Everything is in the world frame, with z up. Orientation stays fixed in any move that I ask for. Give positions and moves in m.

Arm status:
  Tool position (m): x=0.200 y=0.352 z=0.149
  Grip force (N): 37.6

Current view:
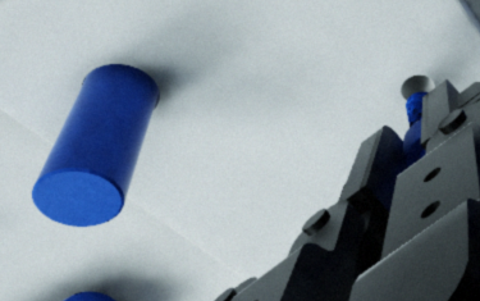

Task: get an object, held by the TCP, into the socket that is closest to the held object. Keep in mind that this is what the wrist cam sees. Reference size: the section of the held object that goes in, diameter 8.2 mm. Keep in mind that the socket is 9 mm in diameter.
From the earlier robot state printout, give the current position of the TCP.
x=0.200 y=0.352 z=0.149
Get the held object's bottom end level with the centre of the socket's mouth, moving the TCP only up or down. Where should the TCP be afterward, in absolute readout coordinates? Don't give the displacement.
x=0.200 y=0.352 z=0.143
